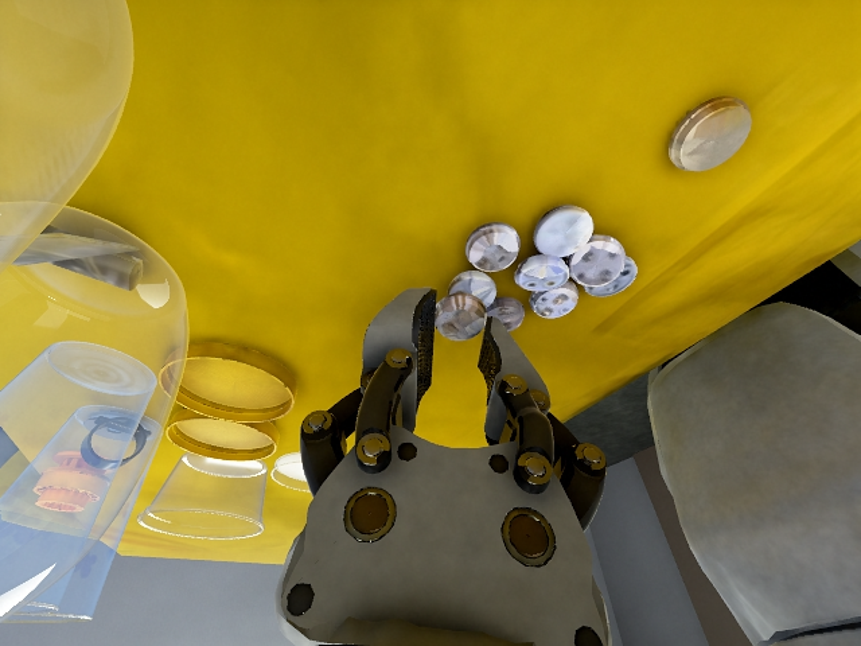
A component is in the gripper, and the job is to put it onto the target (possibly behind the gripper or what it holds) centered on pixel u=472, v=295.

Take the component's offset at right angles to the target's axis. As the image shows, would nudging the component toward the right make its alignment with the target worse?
No
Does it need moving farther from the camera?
Yes.
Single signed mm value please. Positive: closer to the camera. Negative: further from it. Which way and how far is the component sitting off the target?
6.0
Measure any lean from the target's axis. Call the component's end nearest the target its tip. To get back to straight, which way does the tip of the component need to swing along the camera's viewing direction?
Toward the camera
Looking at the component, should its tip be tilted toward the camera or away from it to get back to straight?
toward
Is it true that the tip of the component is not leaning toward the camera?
Yes
